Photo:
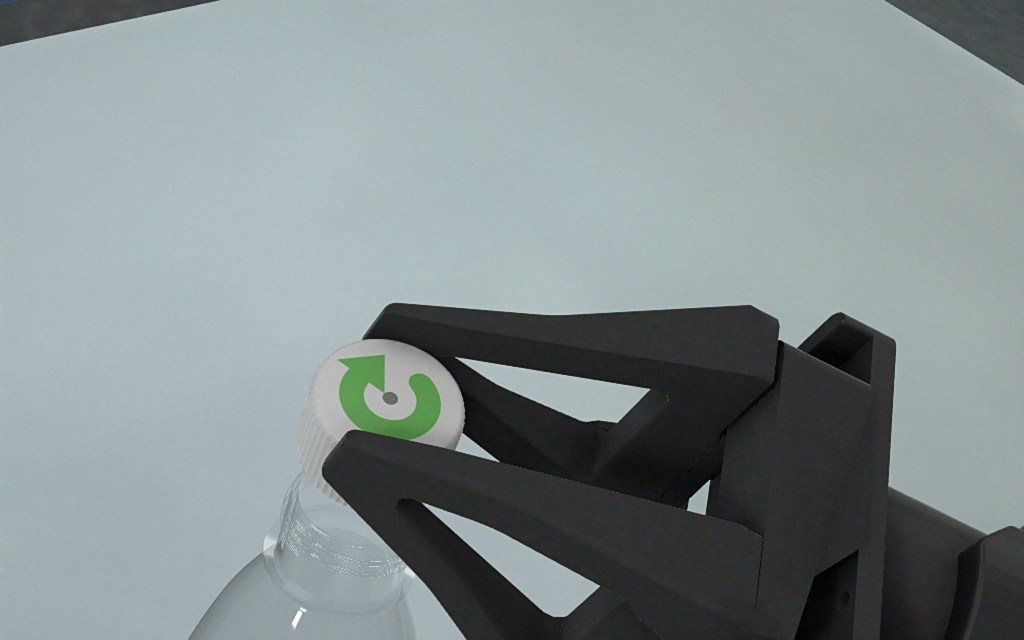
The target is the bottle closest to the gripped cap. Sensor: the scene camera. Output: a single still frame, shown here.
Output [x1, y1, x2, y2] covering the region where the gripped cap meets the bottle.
[170, 280, 490, 600]
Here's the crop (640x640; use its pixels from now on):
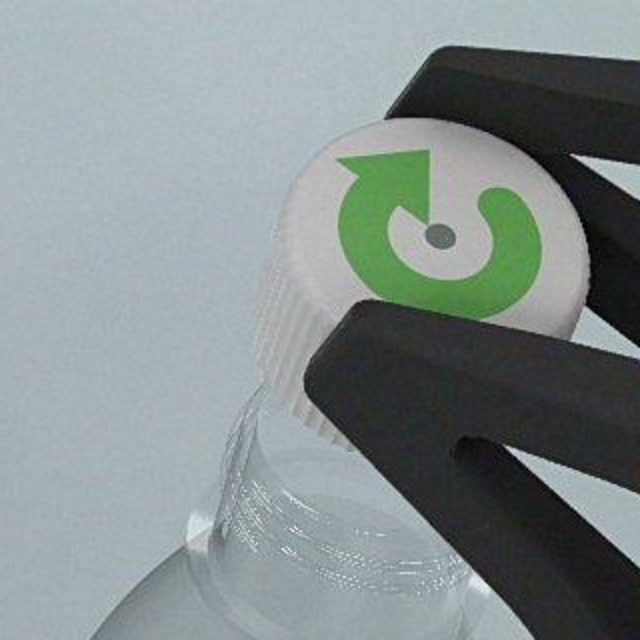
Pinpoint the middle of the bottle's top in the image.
(375, 443)
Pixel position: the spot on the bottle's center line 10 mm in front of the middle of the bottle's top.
(397, 371)
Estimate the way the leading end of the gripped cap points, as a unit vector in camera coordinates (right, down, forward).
[-0.26, 0.62, 0.74]
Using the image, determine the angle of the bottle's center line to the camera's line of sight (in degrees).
49
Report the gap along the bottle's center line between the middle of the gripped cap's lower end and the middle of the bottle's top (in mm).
14.2
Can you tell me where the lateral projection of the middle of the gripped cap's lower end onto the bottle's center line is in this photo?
(406, 340)
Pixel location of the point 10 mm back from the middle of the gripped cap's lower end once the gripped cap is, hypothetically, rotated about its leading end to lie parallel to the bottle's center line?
(426, 260)
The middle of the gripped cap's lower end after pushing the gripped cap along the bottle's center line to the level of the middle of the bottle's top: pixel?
(372, 438)
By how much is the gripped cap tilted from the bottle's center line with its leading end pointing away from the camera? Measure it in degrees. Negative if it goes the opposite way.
13
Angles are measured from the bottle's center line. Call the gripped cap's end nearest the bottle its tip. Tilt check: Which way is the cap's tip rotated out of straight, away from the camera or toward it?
The tip is rotated 13° away from the camera.
